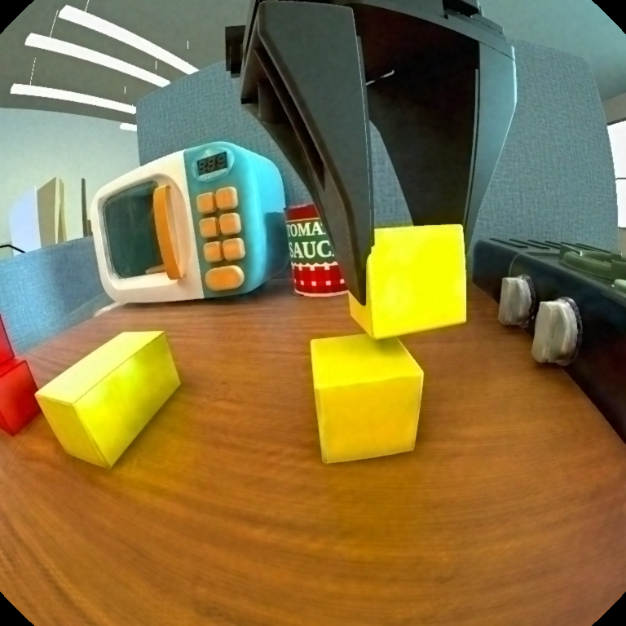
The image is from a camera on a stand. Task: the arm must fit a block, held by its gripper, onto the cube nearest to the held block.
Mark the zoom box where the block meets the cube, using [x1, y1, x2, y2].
[220, 150, 550, 480]
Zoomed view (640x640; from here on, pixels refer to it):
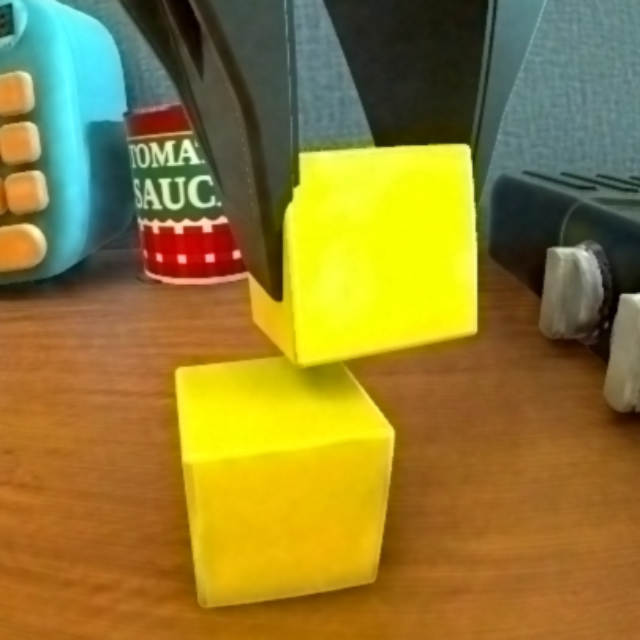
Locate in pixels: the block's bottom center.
x=357, y=329
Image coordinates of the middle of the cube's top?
x=272, y=394
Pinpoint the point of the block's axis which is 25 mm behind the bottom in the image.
x=346, y=178
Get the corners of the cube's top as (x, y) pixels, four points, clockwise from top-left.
x=172, y=366, x=334, y=347, x=399, y=430, x=181, y=460
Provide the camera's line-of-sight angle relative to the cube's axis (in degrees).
63 degrees
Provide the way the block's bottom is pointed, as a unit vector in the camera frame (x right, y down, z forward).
[0.13, 0.97, 0.23]
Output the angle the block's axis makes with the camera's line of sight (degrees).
74 degrees
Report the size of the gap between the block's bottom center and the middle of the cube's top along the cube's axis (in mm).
5 mm
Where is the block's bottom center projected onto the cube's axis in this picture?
x=271, y=363
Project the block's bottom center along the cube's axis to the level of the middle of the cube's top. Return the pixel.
x=356, y=358
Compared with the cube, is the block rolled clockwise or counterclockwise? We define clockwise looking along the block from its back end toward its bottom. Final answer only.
Counterclockwise
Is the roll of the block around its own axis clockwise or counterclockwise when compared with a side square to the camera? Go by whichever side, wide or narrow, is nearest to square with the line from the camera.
Counterclockwise
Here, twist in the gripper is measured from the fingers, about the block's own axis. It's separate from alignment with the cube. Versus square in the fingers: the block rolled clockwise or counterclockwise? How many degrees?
Clockwise, 8 degrees
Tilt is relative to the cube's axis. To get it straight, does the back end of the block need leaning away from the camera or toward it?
Toward the camera
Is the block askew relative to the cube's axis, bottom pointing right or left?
Right
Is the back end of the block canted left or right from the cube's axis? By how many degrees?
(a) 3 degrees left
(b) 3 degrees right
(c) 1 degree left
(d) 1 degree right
a
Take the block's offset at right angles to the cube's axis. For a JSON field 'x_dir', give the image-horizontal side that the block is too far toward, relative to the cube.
right
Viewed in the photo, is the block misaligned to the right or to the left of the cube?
Right
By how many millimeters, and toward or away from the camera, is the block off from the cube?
14 mm away from the camera.
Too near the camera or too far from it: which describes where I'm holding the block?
Too far from it.
